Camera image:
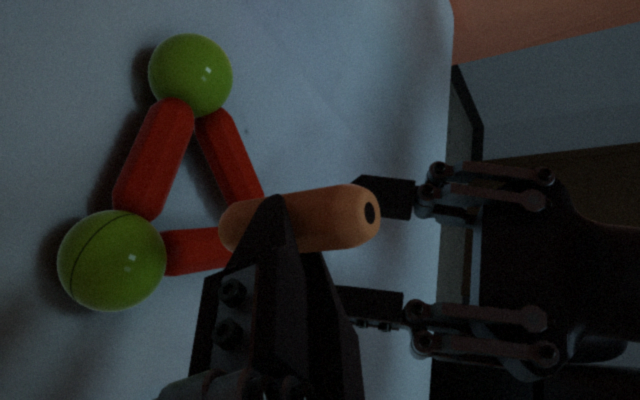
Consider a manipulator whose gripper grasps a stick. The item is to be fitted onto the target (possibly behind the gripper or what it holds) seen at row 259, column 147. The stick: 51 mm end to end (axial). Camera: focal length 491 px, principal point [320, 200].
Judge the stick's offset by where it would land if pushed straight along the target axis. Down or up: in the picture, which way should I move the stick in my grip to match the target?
down
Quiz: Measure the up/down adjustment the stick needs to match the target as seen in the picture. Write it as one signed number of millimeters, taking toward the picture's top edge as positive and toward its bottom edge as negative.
-8 mm
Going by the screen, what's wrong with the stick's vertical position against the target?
It's high
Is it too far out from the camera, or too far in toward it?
Too far out from the camera, 13 mm.
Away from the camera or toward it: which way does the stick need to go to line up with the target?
toward
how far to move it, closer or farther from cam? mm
closer, 13 mm
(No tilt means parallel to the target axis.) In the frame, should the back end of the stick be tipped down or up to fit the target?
down
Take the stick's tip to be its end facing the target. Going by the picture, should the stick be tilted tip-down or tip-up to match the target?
tip-up
